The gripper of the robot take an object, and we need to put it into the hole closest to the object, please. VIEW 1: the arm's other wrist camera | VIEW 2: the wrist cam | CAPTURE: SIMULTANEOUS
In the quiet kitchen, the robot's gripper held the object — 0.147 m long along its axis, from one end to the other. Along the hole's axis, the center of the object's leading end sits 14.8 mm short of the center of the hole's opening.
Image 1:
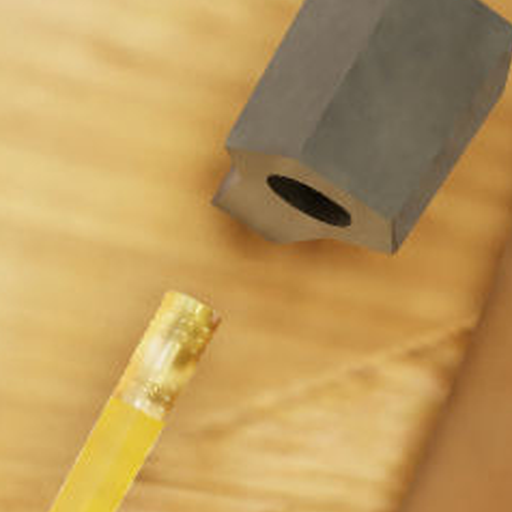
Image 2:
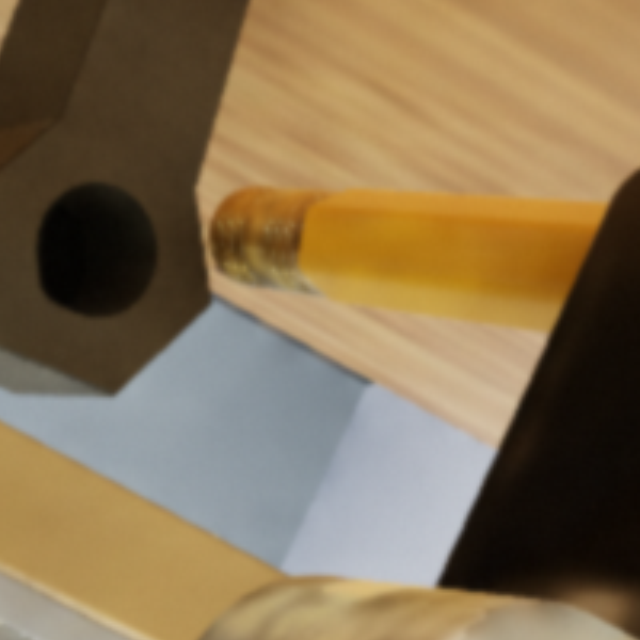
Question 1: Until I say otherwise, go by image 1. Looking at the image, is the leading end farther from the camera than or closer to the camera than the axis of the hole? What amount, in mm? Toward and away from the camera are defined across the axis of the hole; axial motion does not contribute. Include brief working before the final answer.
Image 1: leading end at [196, 306], hole at [310, 202]
Image 2: leading end at [250, 237], hole at [95, 251]
Let g be the gap along the axis, d the offset away from image 1's camera, and s the offset to the right in image 1
s ≈ -4.8 mm
In image 1 it looks 14.6 mm out along the axis: 0.97 g + 0.23 d + 0.01 s = 14.6
In image 2 it looks 0.1 mm across the axis (down is positive): -0.96 d - 0.26 s = 0.1
Solving: g = 14.8 mm, d = 1.2 mm
So: 1.2 mm farther

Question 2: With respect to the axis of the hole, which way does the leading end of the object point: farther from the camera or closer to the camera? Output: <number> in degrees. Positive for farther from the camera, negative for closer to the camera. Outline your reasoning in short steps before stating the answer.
If it were straight, the object would be seen about 86° from end-on
It's seen about 80° from end-on
Its back end leans 86 - 80 = 6° closer to the camera, so its leading end points farther from the camera
So: 6

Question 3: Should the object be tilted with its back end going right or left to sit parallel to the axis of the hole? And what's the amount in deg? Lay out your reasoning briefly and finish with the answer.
Leading end at [196, 306]
20 mm back along its center line: [112, 459]
If it were straight, that would be at [107, 455]
The difference has a component of 6.5 px right
At about 8.14 px/mm, that's 6.5 / 8.14 = 0.8 mm
Its back end leans asin(0.8 / 20) = 2° that way, so its leading end points left
So: 2 deg left

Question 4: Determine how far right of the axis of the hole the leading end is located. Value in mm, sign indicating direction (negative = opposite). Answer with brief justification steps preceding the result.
Leading end at [196, 306], hole at [310, 202]
Gap along the axis ≈ 14.8 mm
Pushed straight in, it lands at [270, 182]
Its miss has a component of 44.3 px left
Scale that way ≈ 9.19 px/mm
Offset = 44.3 / 9.19 = 4.8 mm
So: -4.8
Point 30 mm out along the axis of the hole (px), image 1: [161, 442]
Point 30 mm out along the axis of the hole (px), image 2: [307, 231]
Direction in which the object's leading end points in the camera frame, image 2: [-0.51, -0.07, 0.86]
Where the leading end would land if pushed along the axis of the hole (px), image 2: [152, 247]
